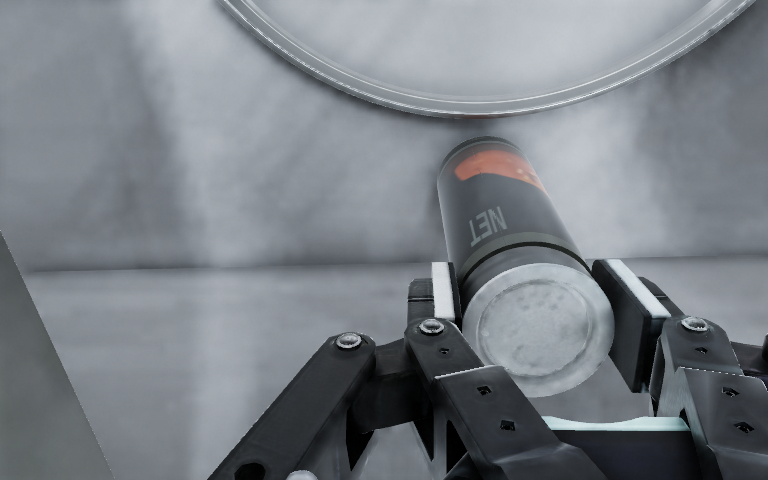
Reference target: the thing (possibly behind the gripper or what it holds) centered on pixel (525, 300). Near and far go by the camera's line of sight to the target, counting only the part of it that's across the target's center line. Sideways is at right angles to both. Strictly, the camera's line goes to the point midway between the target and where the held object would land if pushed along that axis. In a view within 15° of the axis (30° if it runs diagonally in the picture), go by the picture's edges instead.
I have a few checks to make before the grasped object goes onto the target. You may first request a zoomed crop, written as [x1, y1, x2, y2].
[410, 180, 640, 410]
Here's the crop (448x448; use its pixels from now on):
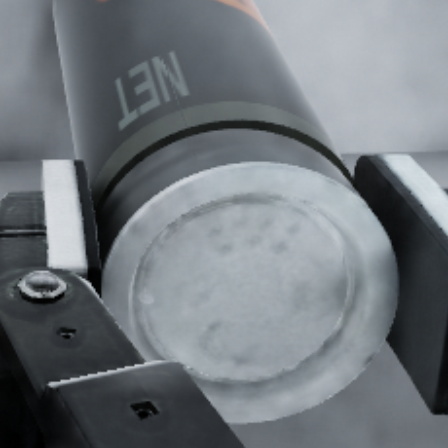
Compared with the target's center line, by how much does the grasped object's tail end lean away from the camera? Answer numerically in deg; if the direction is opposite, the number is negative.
-9
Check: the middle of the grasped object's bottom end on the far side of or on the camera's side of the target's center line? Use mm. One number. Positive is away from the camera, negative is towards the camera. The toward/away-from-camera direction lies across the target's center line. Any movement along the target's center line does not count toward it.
0.3
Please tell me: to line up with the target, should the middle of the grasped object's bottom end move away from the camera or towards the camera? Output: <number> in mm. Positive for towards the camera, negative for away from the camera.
0.3
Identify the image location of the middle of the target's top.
x=224, y=235
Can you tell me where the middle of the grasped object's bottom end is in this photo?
x=227, y=256
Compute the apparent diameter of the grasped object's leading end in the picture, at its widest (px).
280
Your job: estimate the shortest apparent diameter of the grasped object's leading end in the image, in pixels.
240
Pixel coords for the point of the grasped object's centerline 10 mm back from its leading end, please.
x=242, y=290
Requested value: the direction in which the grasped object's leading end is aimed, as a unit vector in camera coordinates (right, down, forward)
[0.04, -0.36, 0.93]
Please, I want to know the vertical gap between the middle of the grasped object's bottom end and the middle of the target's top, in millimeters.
4.6
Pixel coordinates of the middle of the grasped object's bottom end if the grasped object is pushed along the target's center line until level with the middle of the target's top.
x=221, y=237
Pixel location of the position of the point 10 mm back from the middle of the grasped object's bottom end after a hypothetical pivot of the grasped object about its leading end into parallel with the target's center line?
x=241, y=300
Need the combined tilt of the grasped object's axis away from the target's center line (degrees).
9
